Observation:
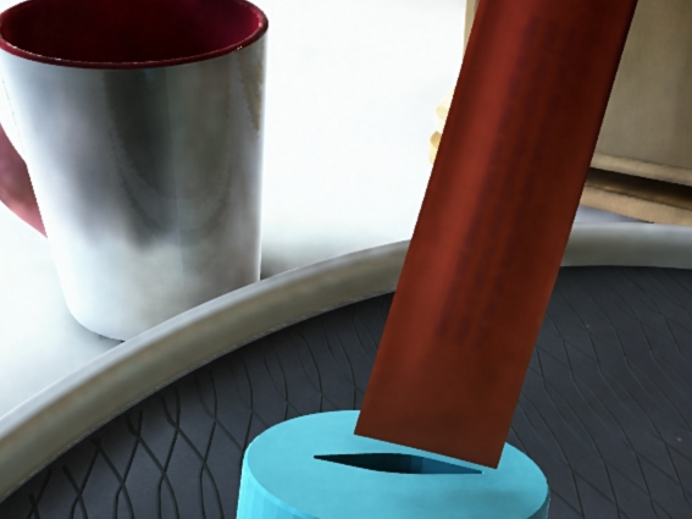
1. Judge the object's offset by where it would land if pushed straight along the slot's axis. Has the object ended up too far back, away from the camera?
No
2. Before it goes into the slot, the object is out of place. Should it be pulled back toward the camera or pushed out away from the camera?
Pushed out
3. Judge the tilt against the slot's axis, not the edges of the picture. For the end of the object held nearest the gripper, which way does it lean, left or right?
right
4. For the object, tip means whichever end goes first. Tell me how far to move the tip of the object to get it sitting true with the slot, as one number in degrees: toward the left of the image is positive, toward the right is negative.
-9°
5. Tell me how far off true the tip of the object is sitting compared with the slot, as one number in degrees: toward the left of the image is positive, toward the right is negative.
9°
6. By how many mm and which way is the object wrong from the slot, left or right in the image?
4.4 mm right
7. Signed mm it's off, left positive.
-4.4 mm
